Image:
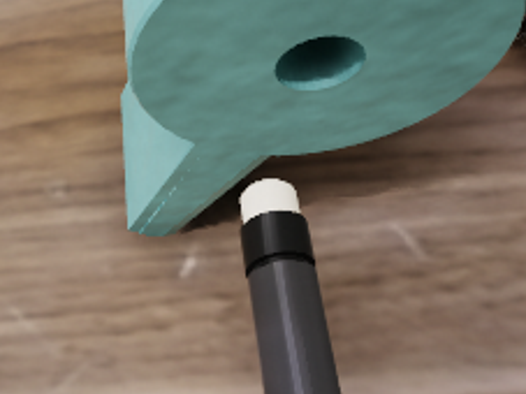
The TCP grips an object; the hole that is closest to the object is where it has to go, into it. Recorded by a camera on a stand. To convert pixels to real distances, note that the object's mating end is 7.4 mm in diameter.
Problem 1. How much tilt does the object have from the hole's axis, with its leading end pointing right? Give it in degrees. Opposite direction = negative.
-2
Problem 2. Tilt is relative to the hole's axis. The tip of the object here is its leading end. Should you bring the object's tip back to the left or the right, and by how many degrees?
The right, 2°
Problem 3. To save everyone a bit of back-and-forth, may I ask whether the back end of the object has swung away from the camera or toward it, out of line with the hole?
Toward
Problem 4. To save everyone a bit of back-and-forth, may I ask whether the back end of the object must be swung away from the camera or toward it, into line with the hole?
Away
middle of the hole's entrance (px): (319, 64)
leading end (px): (267, 191)
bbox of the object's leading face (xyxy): [239, 175, 294, 207]
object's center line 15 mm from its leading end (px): (287, 312)
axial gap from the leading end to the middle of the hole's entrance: 15.8 mm
